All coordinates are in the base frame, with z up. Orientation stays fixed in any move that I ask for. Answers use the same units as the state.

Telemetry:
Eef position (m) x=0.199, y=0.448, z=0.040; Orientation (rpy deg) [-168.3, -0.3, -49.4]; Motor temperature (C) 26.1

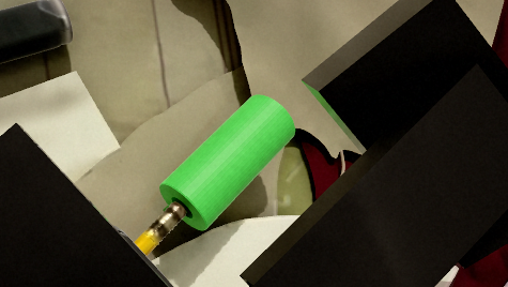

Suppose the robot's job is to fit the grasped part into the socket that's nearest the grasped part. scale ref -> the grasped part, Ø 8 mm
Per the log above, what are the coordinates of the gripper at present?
x=0.199, y=0.448, z=0.040
